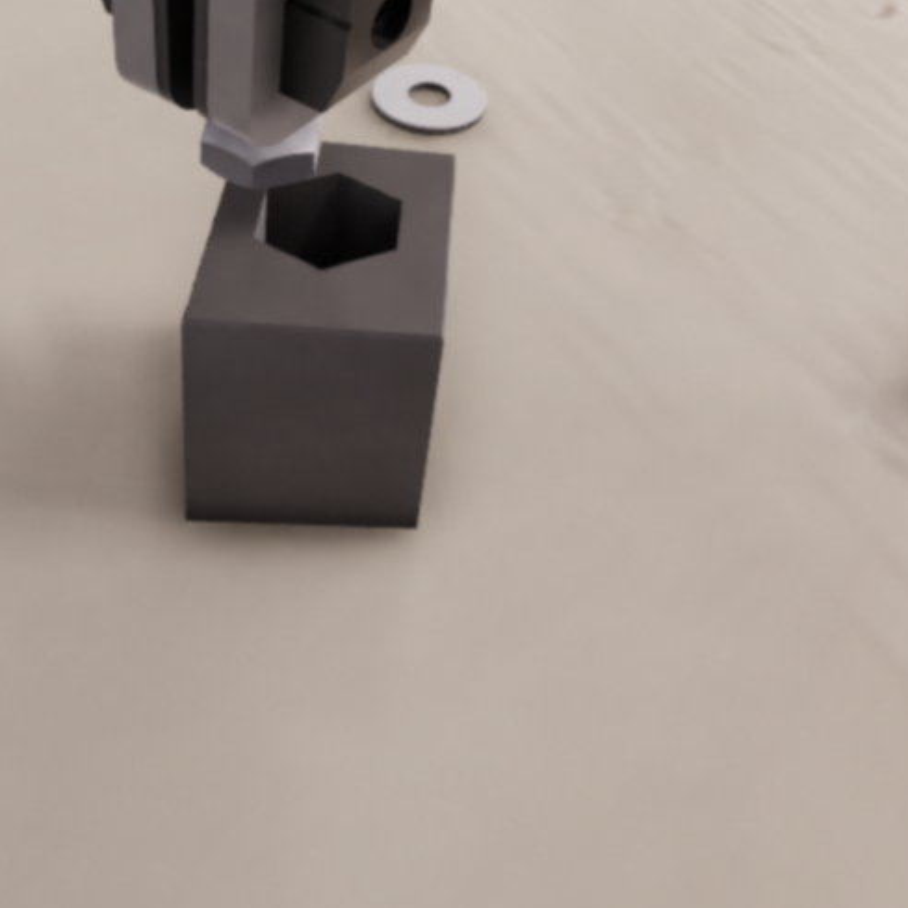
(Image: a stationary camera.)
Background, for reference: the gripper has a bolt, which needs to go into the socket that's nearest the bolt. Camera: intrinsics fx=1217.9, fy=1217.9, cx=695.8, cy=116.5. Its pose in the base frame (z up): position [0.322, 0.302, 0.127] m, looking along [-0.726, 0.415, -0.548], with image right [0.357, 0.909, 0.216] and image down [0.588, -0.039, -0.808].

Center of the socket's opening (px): [330, 218]
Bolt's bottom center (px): [262, 154]
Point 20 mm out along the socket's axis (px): [340, 73]
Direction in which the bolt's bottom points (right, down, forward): [-0.22, 0.80, 0.57]
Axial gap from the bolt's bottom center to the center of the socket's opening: 0.0075 m
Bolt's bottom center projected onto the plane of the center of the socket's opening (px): [261, 206]

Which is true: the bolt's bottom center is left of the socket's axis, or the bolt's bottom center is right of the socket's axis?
Left

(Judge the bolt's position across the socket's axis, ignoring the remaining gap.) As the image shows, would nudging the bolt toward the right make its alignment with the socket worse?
No

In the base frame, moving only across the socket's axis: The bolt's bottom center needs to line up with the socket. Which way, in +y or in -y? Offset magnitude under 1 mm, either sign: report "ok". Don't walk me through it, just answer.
+y

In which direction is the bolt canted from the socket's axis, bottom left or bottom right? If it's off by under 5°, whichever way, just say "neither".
neither

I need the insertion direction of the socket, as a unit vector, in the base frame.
[0.00, 0.00, -1.00]

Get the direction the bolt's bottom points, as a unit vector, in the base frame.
[-0.02, 0.01, -1.00]

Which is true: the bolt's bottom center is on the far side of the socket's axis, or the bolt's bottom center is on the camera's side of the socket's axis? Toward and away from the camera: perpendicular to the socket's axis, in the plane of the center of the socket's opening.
Far side

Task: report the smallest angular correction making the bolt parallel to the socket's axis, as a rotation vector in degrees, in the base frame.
[0, -1, 0]
